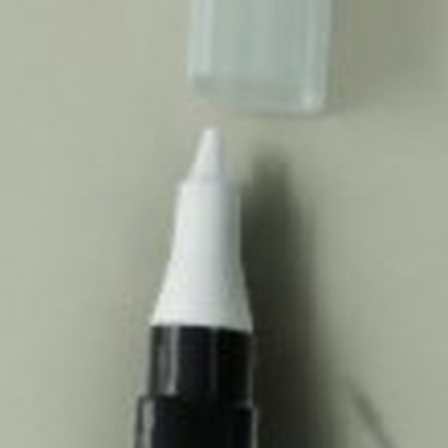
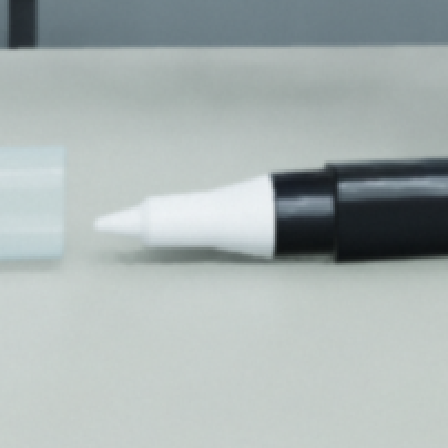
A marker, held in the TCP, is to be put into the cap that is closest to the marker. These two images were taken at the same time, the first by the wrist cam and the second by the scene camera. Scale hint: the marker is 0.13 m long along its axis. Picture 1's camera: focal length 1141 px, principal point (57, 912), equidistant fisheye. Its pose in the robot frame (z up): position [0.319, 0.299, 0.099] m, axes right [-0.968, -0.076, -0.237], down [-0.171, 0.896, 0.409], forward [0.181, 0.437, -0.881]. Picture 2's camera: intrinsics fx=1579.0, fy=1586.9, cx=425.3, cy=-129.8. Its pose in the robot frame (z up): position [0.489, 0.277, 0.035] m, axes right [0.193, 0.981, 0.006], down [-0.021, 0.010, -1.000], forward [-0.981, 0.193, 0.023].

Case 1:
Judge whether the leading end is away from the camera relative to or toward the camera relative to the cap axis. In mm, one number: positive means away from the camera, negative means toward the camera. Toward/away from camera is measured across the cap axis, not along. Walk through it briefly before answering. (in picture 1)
Picture 1: leading end at (212, 127), cap at (257, 94)
Picture 2: leading end at (92, 225), cap at (64, 200)
Let g be the gap along the axis, d the offset away from picture 1's camera, and s the offset to the right in picture 1
s ≈ -3.3 mm
In picture 1 it looks 3.2 mm out along the axis: 0.96 g + 0.27 d = 3.2
In picture 2 it looks 2.4 mm across the axis (down is positive): 1.0 d - 0.07 s = 2.4
Solving: g = 2.7 mm, d = 2.2 mm
Final answer: 2.2

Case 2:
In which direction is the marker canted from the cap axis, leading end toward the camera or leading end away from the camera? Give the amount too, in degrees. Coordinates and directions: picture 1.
Away, 1°

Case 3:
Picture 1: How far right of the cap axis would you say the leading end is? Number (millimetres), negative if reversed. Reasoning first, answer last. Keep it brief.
Leading end at (212, 127), cap at (257, 94)
Gap along the axis ≈ 2.7 mm
Pushed straight in, it lands at (214, 97)
Its miss has a component of 41.9 px left
Scale that way ≈ 12.76 px/mm
Offset = 41.9 / 12.76 = 3.3 mm
Final answer: -3.3
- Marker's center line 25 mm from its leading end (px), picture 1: (196, 421)
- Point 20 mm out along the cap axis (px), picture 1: (239, 331)
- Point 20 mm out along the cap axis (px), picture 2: (265, 195)
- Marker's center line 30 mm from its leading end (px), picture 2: (393, 209)
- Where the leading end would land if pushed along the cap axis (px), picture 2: (63, 226)

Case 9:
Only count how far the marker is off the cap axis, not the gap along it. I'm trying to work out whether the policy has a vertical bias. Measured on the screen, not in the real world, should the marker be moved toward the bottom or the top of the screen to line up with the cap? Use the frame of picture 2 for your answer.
Top

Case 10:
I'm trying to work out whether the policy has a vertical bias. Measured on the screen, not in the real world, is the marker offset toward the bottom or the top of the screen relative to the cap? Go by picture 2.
Bottom
